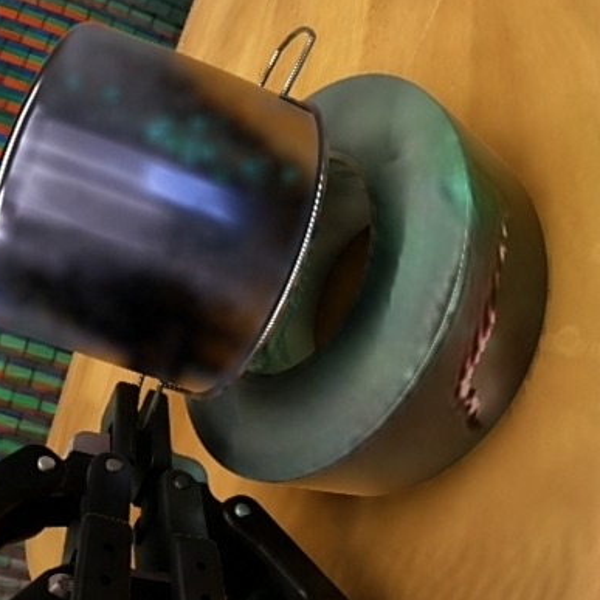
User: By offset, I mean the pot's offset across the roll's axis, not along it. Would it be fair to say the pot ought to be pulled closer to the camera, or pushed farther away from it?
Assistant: pushed

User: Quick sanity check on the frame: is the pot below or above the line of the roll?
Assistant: Below

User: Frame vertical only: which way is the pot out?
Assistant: Toward the bottom

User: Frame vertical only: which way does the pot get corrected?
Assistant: Toward the top

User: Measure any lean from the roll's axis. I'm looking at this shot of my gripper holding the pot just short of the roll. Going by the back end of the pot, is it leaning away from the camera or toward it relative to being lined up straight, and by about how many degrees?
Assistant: Away from the camera, 12°

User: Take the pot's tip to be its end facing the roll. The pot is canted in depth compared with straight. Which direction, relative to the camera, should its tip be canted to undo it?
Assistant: Away from the camera
